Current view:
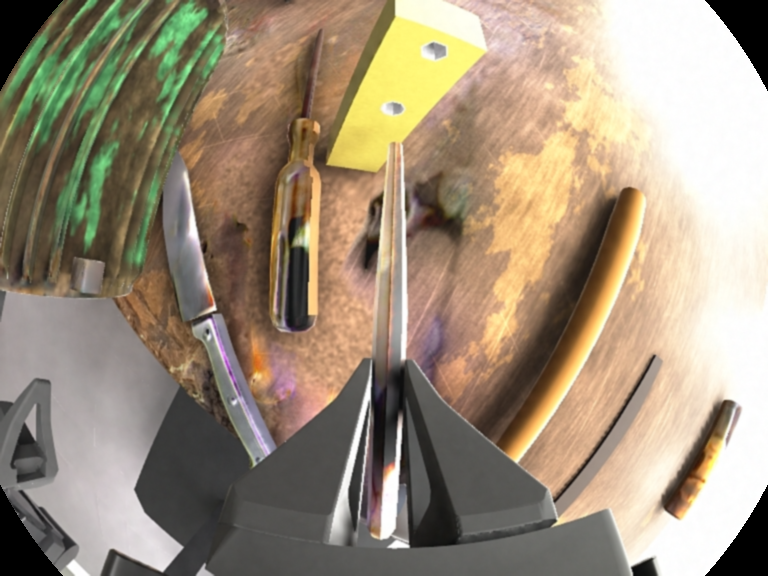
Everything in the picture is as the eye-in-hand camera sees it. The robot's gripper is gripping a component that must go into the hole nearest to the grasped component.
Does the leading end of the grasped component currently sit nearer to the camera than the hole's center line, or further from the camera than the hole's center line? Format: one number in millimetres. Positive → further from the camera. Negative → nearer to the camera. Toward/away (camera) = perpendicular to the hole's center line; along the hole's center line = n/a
2.5
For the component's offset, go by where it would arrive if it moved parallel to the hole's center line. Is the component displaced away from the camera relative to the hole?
Yes
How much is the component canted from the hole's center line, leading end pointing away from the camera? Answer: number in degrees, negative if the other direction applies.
0
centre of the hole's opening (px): (392, 108)
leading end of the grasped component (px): (395, 145)
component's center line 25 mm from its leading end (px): (393, 198)
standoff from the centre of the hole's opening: 18.2 mm
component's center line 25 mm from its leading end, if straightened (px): (394, 198)
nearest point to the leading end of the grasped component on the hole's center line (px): (392, 142)
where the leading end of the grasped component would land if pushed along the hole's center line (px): (396, 112)
